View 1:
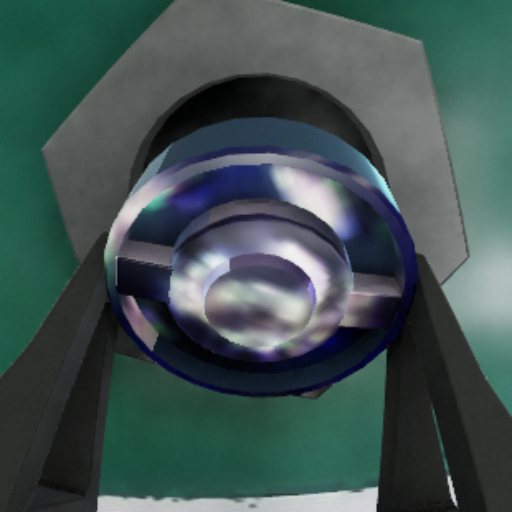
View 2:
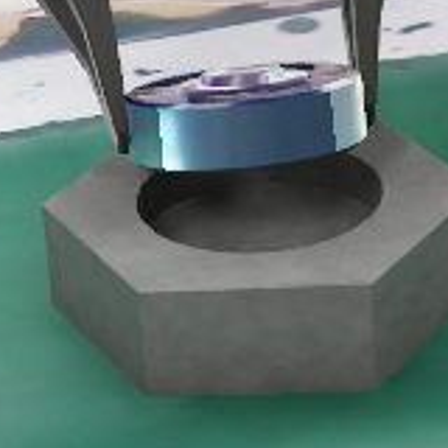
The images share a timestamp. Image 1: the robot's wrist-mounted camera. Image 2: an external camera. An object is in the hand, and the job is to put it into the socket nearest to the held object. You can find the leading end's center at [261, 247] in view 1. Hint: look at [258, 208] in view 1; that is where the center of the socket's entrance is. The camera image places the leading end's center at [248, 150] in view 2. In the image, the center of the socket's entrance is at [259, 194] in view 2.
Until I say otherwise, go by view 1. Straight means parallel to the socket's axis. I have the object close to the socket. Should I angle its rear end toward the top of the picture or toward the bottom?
Top
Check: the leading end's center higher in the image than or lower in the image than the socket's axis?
Lower
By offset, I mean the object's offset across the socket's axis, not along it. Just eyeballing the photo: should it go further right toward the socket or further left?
It should go further left.
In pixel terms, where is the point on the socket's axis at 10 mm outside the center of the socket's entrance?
[258, 218]
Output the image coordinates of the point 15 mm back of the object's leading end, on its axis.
[260, 286]
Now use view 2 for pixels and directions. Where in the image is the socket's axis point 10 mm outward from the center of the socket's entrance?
[257, 162]
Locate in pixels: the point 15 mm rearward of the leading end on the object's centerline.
[243, 97]
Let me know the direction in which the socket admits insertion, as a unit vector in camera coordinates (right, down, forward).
[0.09, 0.88, 0.46]
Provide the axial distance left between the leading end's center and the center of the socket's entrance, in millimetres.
10
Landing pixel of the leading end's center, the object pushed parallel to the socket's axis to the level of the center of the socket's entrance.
[250, 184]
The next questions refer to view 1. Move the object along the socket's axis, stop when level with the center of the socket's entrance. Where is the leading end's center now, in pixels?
[261, 236]
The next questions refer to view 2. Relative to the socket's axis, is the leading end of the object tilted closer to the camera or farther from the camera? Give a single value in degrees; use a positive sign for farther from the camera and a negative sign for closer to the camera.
-15.9
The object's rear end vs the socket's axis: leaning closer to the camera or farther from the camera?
Farther
